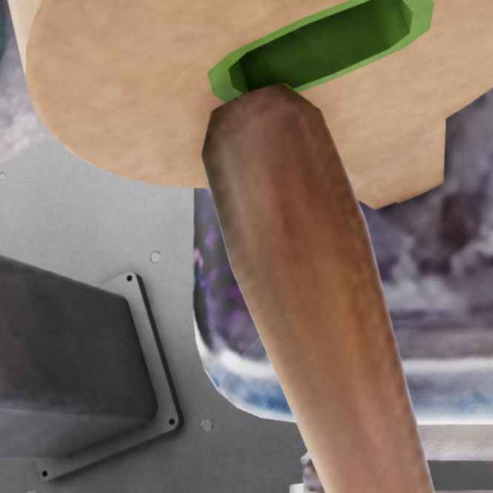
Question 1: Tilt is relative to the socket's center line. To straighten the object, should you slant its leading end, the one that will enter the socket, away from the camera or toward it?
away
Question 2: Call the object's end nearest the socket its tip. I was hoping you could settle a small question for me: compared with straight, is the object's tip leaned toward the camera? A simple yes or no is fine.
Yes
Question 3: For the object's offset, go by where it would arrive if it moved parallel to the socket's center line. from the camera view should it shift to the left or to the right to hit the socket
to the right
